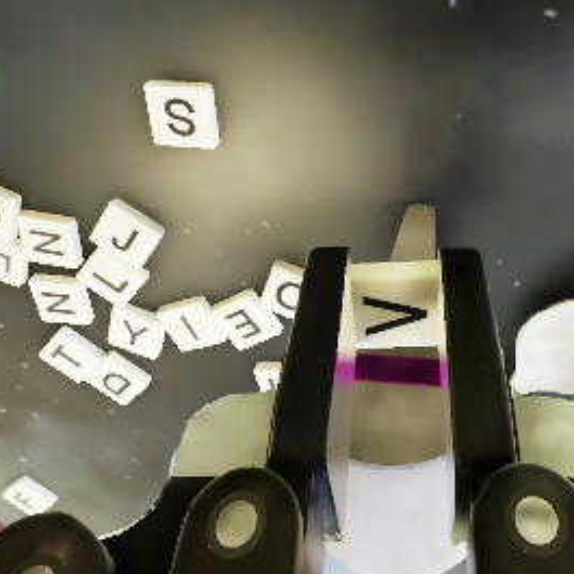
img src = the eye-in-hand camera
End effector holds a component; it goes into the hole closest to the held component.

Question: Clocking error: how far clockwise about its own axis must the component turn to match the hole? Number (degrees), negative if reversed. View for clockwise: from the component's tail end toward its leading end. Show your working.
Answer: Across its leading end, its midline runs from (346, 341) to (445, 337)
Matched to the hole, that would run from (347, 335) to (445, 344)
So it's rolled about 9° anticlockwise
Answer: 9

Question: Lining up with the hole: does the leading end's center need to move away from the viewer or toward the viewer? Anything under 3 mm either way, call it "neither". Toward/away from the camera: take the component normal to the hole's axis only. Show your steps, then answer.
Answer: Leading end at (396, 339), hole at (394, 369)
Gap along the axis ≈ 7.0 mm
Pushed straight in, it lands at (397, 367)
Its miss has a component of 1.8 px away from the viewer
Scale that way ≈ 3.94 px/mm
Offset = 1.8 / 3.94 = 0.5 mm
Answer: neither

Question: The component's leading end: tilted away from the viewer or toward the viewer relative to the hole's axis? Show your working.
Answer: If it were straight, the component would be seen about 47° from end-on
It's seen about 38° from end-on
Its tail end leans 47 - 38 = 9° toward the viewer, so its leading end points away from the viewer
Answer: Away

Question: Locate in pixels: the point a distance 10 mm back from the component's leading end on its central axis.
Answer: (394, 303)

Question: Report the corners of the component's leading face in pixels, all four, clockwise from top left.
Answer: (347, 333), (444, 328), (446, 346), (346, 351)
